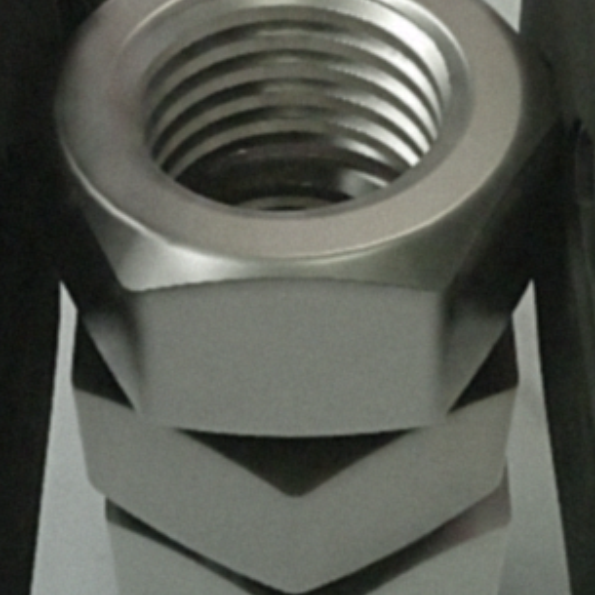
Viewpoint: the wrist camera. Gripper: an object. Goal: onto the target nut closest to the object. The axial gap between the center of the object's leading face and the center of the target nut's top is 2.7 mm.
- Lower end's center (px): [295, 252]
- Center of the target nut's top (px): [290, 263]
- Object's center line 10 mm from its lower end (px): [290, 114]
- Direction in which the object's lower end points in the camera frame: [0.04, 0.74, 0.67]
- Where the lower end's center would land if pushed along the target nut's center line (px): [296, 286]
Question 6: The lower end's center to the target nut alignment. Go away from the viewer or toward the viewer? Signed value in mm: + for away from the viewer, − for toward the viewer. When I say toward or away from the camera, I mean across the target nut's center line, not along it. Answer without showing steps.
1.6
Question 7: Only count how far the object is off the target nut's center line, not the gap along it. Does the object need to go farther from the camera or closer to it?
Farther from the camera, by 1.6 mm.
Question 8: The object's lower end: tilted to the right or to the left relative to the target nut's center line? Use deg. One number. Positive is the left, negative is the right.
-1.2
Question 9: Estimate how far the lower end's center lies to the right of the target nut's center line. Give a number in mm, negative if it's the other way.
0.3
